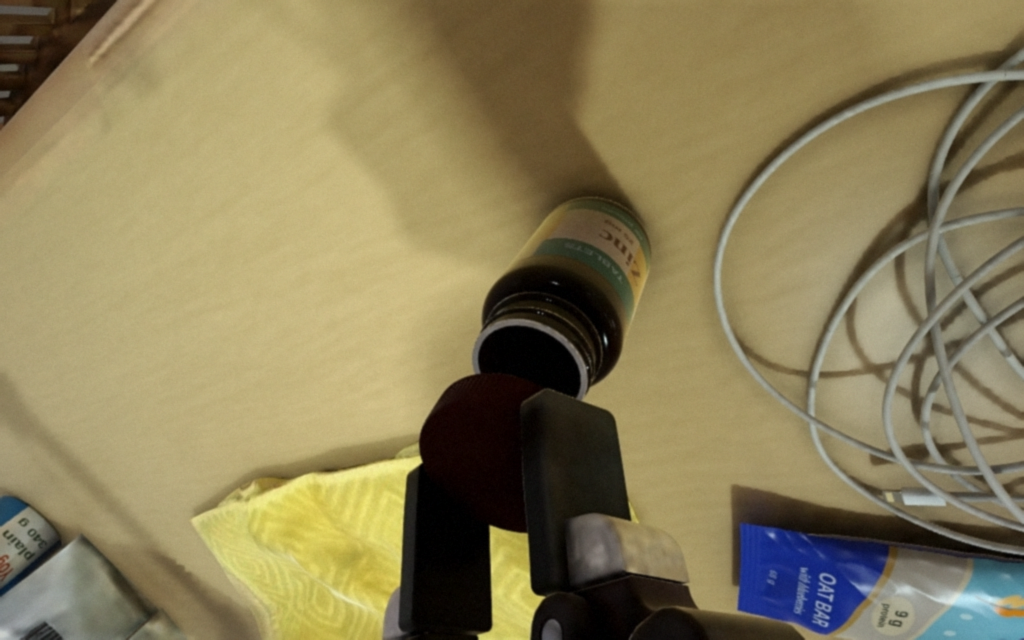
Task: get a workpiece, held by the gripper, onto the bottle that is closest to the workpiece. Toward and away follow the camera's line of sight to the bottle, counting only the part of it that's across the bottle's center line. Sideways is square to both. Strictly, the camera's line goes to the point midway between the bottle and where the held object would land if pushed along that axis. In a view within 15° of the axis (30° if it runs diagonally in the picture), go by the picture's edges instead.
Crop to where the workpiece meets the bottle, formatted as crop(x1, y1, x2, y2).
crop(320, 170, 670, 520)
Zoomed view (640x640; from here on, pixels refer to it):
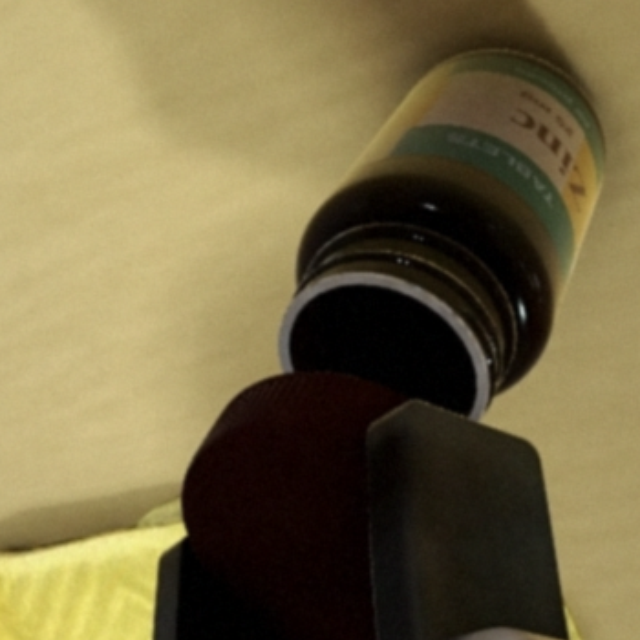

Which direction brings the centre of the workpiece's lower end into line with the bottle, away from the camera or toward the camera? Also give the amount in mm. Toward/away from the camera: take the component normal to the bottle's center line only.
4.4 mm away

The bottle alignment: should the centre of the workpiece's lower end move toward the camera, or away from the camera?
away

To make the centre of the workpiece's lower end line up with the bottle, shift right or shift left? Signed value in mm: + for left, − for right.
5.0

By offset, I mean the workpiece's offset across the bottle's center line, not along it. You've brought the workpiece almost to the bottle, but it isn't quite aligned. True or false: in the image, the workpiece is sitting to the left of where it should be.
False
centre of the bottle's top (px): [379, 370]
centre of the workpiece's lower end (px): [352, 496]
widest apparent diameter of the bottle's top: 223 px
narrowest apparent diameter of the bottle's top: 167 px
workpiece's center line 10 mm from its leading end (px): [324, 550]
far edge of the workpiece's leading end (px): [306, 580]
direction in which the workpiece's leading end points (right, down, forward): [0.35, -0.52, 0.78]
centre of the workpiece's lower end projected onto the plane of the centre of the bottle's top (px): [417, 366]
